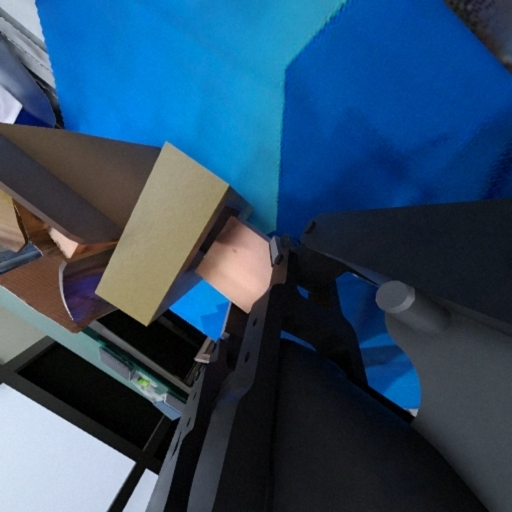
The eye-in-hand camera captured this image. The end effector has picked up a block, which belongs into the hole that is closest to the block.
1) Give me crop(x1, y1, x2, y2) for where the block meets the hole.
crop(160, 160, 310, 310)
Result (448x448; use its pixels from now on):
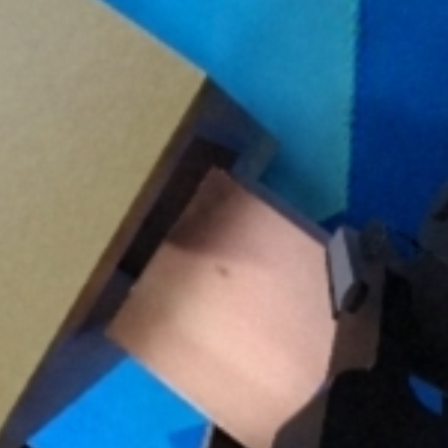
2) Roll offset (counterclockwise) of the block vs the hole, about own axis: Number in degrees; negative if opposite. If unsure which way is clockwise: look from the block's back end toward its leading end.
-1
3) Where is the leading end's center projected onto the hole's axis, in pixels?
(186, 243)
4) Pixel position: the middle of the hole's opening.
(169, 232)
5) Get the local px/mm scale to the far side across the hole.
0.9
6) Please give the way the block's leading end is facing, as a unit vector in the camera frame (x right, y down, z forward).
[-0.80, -0.60, 0.06]
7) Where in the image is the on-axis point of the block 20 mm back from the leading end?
(248, 291)
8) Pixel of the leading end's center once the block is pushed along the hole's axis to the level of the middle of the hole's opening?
(176, 237)
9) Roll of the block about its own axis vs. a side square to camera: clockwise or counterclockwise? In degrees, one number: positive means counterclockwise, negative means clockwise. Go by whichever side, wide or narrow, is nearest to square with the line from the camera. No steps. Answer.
14
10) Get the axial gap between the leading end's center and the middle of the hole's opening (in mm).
5
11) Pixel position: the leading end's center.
(191, 248)
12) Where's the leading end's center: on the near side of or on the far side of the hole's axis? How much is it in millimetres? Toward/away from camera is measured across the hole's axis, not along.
Unclear from this view: somewhere between 7 mm to the far side and 22 mm to the far side. I'd look again from closer, or from another side.
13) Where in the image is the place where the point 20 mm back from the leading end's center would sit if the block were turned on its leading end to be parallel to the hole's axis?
(251, 288)
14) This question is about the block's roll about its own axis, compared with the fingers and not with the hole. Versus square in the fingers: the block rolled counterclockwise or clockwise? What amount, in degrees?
10 degrees clockwise
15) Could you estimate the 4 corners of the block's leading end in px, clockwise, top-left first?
(212, 164), (260, 182), (177, 303), (101, 334)
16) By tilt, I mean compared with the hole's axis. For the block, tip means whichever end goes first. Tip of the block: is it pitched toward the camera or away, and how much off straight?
Away, 5°
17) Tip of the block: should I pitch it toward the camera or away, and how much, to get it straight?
Toward, 5°
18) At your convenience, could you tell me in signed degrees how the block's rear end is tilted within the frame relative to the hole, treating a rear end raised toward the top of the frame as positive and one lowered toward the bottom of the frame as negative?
-3°
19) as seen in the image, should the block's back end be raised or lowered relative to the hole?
it should be raised.
